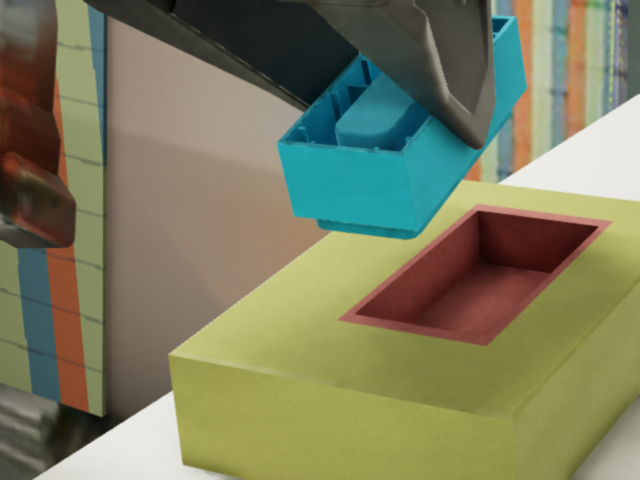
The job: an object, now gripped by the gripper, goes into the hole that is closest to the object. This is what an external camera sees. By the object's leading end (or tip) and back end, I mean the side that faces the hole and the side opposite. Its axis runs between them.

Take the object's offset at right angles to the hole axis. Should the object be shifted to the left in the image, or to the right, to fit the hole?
It should be shifted to the right.

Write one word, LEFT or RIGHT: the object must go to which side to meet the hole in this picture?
RIGHT

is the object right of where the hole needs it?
no

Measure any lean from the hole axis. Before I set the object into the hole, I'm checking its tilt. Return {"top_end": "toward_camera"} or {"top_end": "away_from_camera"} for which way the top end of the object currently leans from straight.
{"top_end": "toward_camera"}

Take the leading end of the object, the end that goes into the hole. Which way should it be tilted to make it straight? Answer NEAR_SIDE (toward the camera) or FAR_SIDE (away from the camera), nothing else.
NEAR_SIDE

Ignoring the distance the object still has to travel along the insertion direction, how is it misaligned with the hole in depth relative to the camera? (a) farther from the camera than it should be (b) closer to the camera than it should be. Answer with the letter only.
a

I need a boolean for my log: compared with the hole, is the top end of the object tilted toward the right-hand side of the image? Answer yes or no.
no
